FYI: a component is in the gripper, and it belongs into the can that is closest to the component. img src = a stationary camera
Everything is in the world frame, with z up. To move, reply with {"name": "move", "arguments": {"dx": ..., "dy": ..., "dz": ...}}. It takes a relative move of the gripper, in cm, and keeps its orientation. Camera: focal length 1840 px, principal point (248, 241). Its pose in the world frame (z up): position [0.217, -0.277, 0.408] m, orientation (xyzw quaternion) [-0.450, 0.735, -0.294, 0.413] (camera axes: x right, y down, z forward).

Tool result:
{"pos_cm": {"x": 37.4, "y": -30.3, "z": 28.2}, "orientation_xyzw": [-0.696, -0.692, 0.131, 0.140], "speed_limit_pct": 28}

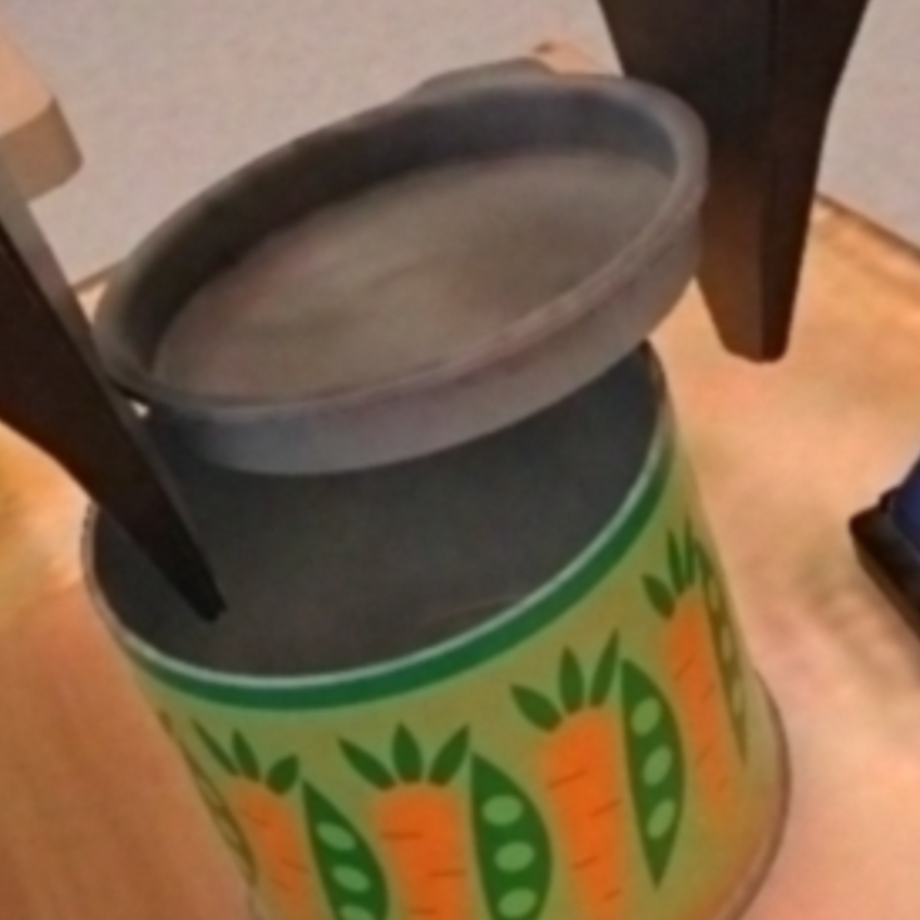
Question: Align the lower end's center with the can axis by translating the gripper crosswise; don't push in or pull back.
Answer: {"name": "move", "arguments": {"dx": -0.5, "dy": 1.2, "dz": 0.0}}
